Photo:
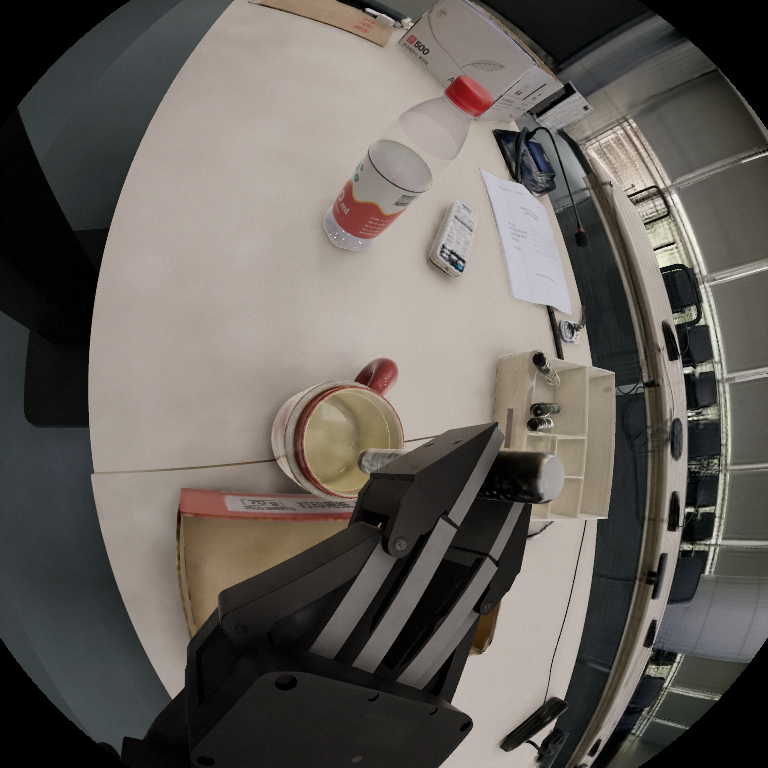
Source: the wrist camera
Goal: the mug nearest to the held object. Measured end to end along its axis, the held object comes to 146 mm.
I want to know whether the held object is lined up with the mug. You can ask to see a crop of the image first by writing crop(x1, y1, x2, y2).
crop(190, 320, 450, 580)
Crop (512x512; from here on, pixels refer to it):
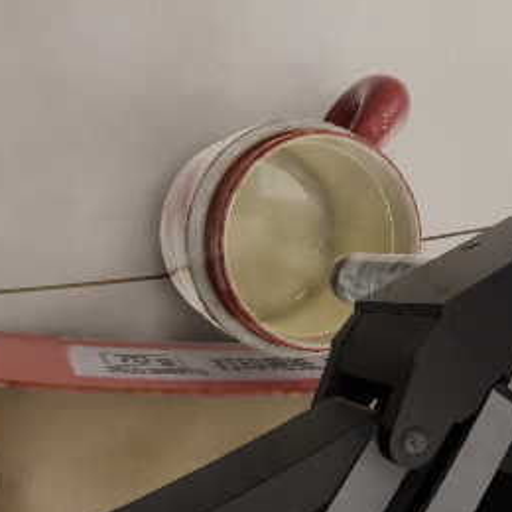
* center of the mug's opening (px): [328, 242]
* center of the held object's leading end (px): [344, 277]
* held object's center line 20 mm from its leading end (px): [368, 280]
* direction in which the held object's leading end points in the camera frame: [-0.44, 0.17, 0.88]
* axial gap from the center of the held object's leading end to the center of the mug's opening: 3 mm
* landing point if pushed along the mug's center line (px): [341, 276]
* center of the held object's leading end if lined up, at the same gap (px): [331, 242]
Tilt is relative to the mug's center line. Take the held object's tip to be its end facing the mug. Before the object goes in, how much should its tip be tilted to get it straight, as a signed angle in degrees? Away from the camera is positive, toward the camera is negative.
-3°
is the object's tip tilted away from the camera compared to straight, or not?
yes
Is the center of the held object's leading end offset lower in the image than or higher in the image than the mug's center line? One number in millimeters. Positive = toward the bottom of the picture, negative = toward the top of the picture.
11
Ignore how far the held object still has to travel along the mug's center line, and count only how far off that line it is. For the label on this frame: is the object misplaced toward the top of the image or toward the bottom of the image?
Bottom
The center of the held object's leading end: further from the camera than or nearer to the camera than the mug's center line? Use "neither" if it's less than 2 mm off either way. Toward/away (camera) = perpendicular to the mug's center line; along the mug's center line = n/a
further
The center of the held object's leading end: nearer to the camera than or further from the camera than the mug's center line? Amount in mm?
7 mm further
